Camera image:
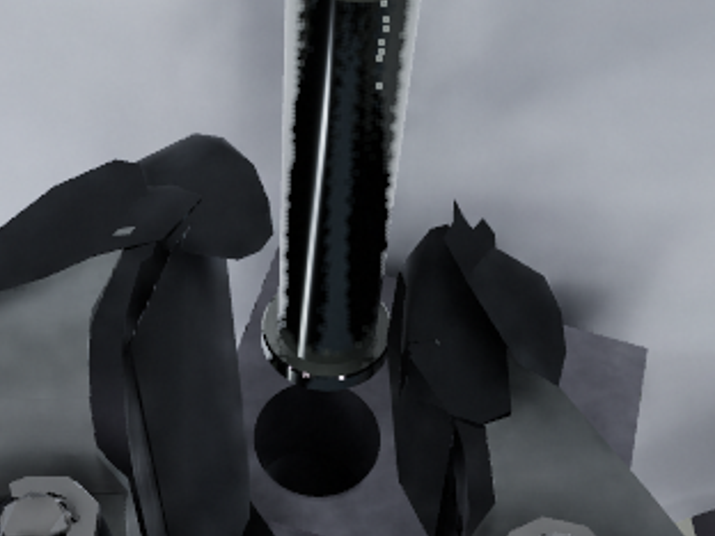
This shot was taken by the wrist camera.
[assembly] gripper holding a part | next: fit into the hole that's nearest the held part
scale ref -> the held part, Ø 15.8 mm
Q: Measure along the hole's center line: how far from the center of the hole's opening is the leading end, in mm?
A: 27.4 mm
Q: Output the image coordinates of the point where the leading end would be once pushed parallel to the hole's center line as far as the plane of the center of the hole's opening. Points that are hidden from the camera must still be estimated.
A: (313, 436)
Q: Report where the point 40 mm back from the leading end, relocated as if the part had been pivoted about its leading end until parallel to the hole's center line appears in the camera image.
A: (354, 119)
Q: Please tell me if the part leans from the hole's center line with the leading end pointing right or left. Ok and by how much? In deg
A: Right, 1.8°
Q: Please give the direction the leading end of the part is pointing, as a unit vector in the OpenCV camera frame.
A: [-0.07, 0.64, 0.77]
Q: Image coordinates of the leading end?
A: (326, 339)
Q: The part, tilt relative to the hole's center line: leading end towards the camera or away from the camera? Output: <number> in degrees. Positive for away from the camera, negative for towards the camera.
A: -6.6
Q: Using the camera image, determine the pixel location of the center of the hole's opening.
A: (317, 437)
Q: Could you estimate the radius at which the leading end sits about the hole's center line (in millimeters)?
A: 0.5 mm
